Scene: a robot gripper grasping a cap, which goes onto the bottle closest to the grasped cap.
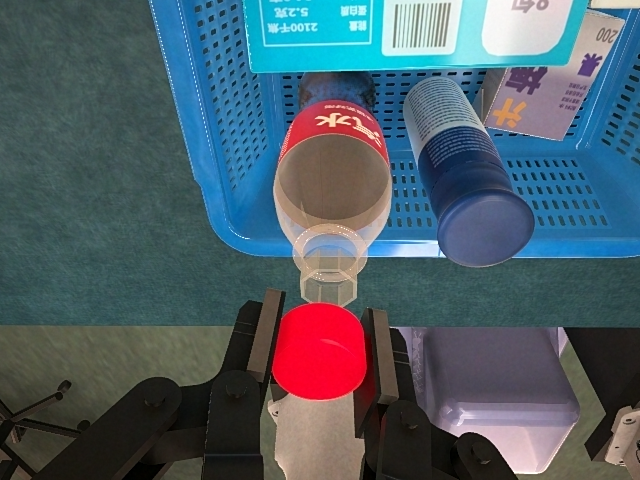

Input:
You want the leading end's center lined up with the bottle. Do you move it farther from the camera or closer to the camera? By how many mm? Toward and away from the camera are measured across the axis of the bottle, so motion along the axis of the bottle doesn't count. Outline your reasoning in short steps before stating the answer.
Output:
Leading end at (320, 333), bottle at (328, 289)
Gap along the axis ≈ 27.3 mm
Pushed straight on, it lands at (323, 277)
Its miss has a component of 12.3 px closer to the camera
Scale that way ≈ 1.82 px/mm
Offset = 12.3 / 1.82 = 6.8 mm
Answer: farther, 6.8 mm
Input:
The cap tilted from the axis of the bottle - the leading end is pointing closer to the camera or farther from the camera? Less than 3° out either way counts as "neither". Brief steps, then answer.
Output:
If it were straight, the cap would be seen about 51° from end-on
It's seen about 45° from end-on
Its back end leans 51 - 45 = 6° closer to the camera, so its leading end points farther from the camera
Answer: farther
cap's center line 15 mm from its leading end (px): (319, 368)
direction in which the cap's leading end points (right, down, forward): [0.02, -0.54, 0.84]
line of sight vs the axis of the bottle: 46°
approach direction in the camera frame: [0.05, -0.63, 0.78]
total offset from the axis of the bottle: 7.2 mm
